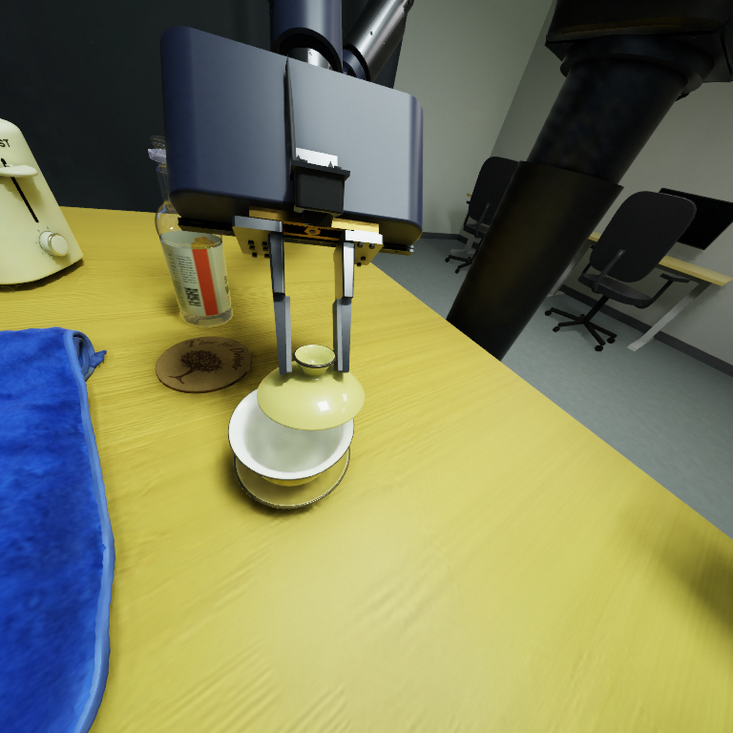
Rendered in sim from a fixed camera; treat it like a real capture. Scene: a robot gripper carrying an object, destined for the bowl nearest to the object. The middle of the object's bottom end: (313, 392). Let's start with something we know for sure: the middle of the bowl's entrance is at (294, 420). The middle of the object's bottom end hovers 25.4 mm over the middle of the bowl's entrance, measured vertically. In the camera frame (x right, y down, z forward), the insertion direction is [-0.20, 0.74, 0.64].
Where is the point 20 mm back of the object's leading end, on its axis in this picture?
(314, 369)
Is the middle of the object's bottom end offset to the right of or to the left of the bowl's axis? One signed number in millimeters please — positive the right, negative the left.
11.5
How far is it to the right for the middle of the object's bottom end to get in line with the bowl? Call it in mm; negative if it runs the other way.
-11.5
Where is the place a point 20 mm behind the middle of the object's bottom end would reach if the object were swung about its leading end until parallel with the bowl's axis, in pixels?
(315, 372)
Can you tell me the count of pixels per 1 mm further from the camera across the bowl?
1.1
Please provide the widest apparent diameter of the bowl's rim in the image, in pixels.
120
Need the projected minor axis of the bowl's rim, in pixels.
94
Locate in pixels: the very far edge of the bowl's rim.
(299, 380)
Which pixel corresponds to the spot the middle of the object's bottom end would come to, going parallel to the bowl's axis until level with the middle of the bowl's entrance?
(310, 413)
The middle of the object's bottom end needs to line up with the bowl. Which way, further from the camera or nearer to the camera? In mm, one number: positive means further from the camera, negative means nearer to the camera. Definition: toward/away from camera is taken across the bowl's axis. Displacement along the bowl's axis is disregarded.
-7.1
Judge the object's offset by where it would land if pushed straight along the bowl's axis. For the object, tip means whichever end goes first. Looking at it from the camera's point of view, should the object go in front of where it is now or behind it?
front
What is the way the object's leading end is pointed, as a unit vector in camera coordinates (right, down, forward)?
[-0.15, 0.83, 0.53]
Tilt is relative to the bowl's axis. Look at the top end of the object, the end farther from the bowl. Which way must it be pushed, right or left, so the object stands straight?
Right
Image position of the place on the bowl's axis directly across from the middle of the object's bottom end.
(296, 398)
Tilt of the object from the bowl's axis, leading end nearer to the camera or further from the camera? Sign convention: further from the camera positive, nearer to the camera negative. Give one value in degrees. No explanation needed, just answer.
-8.4
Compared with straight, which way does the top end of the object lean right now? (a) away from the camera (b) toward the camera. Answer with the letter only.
a
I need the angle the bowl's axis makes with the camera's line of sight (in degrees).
36.5
